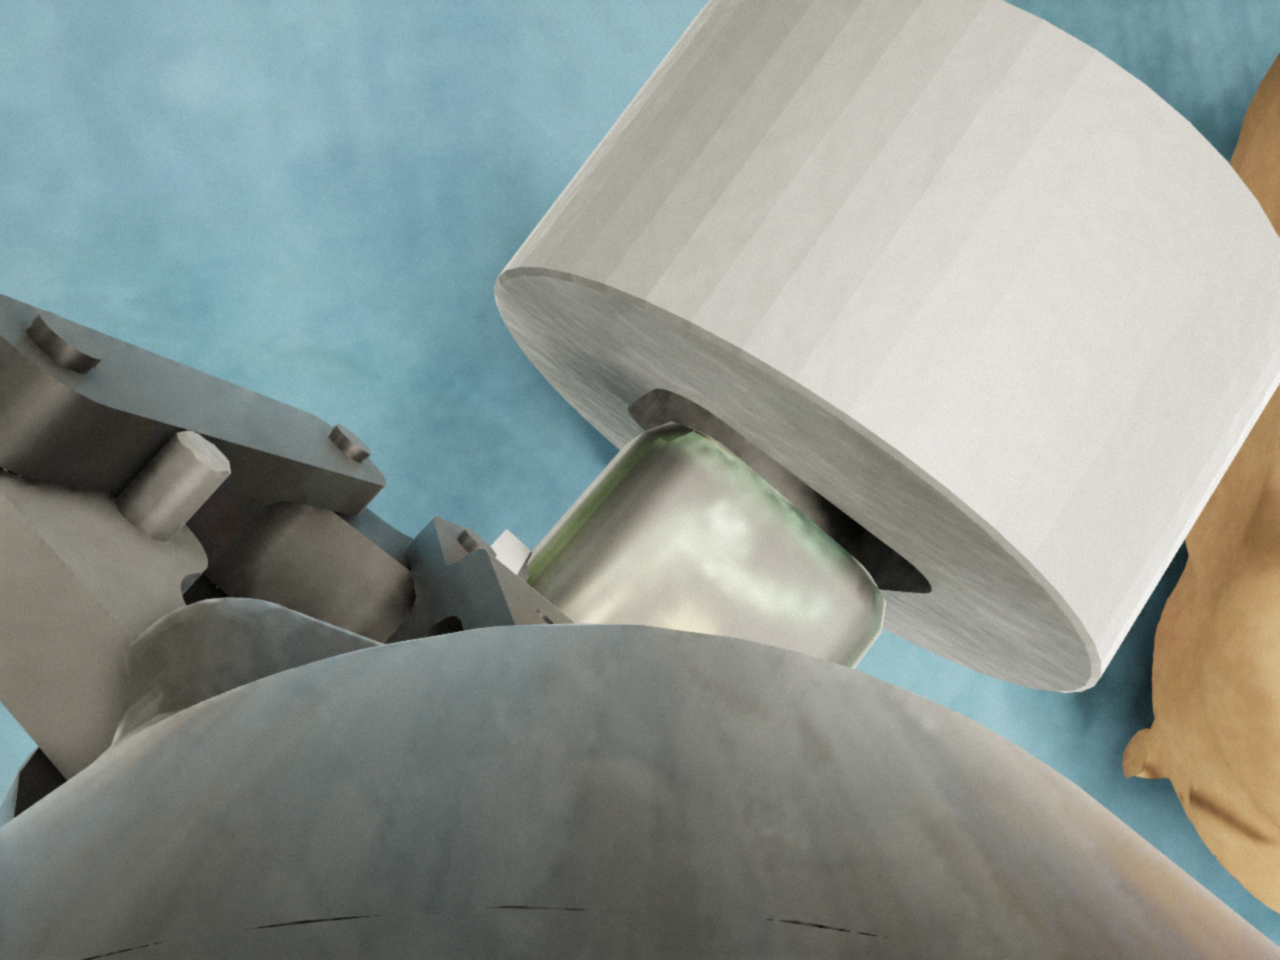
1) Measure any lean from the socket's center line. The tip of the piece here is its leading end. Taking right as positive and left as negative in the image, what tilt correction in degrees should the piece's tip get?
-4°

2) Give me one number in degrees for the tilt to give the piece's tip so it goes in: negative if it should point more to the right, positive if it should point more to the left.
+4°

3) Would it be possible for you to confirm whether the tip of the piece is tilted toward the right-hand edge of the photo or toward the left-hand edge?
It is tilted toward the right-hand edge.

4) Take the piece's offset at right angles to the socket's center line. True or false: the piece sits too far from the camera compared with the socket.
False
